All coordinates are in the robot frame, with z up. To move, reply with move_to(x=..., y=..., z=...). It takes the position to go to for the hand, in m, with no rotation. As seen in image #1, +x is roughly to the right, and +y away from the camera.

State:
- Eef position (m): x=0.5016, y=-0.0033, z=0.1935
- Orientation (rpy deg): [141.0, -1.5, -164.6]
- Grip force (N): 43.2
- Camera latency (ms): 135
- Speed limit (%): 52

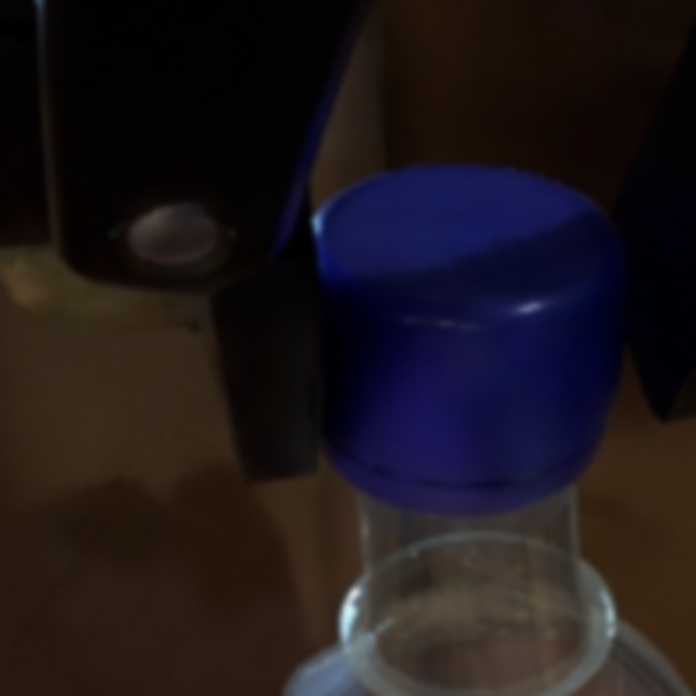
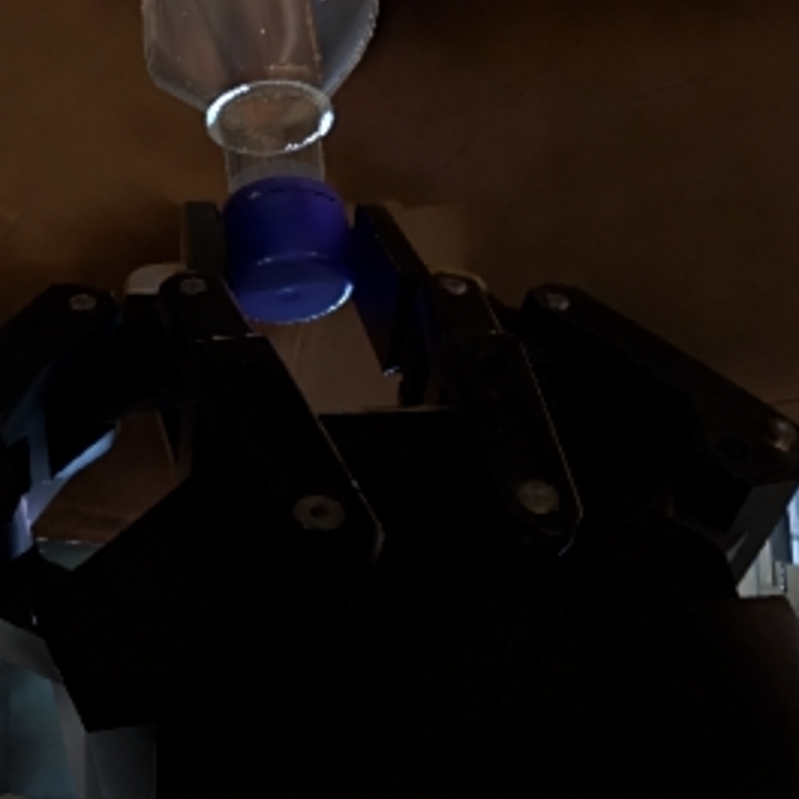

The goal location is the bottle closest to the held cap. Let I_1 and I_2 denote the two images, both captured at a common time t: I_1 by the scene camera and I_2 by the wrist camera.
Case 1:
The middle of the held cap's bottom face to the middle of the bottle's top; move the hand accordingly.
move_to(x=0.5018, y=-0.0028, z=0.1853)
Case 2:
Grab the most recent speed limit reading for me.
52%
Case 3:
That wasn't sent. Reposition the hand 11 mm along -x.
move_to(x=0.4906, y=-0.0033, z=0.1935)
